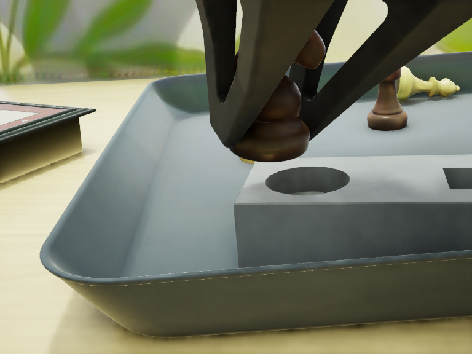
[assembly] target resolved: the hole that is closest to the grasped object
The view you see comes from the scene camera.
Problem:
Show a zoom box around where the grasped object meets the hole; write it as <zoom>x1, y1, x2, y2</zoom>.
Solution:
<zoom>130, 0, 400, 270</zoom>
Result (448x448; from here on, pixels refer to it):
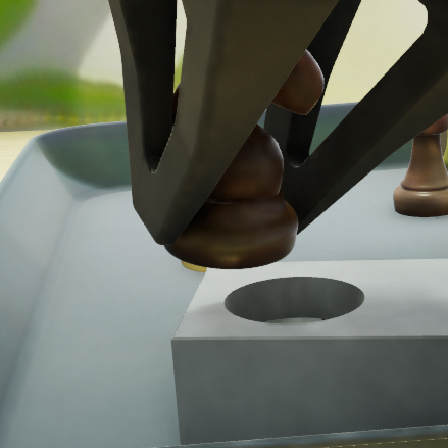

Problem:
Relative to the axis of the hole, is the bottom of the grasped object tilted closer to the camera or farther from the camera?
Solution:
farther

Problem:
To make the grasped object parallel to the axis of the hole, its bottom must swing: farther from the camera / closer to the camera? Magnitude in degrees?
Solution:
6.6° closer

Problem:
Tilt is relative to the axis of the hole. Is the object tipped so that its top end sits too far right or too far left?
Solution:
right

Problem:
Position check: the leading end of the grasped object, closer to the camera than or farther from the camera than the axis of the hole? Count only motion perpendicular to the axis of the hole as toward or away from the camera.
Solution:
closer

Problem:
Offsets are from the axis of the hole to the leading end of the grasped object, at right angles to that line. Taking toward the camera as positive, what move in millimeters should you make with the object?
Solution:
-8 mm
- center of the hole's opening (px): [293, 298]
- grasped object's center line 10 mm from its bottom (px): [229, 199]
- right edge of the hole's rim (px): [364, 294]
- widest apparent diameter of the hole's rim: 141 px
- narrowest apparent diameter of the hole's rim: 47 px
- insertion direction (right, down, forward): [0.08, 0.94, 0.32]
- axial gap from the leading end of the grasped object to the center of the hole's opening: 16 mm
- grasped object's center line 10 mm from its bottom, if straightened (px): [225, 197]
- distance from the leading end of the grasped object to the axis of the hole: 16 mm
